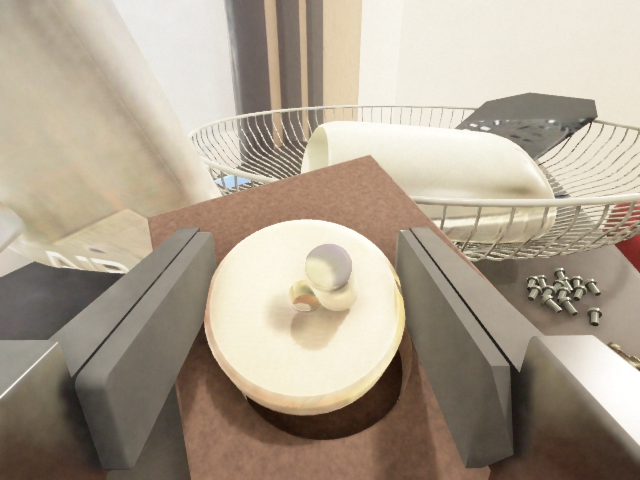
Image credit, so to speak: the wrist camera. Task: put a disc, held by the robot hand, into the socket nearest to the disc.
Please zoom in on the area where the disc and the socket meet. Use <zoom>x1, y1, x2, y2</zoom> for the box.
<zoom>110, 90, 500, 480</zoom>
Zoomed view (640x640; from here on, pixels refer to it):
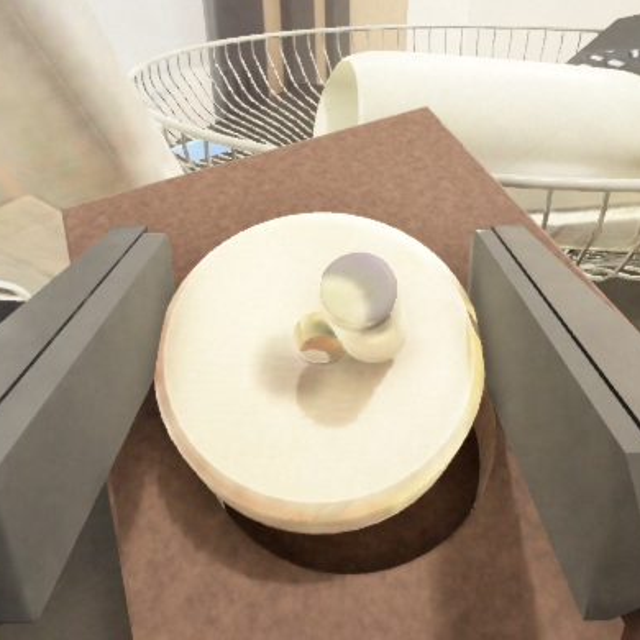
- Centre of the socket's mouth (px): (348, 409)
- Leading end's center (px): (322, 374)
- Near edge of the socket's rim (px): (357, 574)
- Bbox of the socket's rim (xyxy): [201, 292, 495, 574]
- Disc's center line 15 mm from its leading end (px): (320, 326)
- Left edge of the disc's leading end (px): (175, 379)
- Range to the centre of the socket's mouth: 8.5 cm
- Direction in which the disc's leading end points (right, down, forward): [-0.02, 0.57, 0.82]
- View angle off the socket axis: 25°
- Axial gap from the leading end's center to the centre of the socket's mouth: 5.2 mm
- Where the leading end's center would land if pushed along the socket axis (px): (323, 391)
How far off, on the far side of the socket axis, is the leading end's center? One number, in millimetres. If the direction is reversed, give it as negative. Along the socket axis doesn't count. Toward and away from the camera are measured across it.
3.0
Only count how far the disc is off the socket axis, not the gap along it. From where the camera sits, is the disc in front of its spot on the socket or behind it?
behind
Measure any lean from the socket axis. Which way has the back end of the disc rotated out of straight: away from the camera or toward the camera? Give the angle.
Toward the camera, 7°
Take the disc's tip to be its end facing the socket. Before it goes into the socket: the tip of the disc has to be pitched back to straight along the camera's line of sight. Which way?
Toward the lens
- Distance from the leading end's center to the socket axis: 4.7 mm
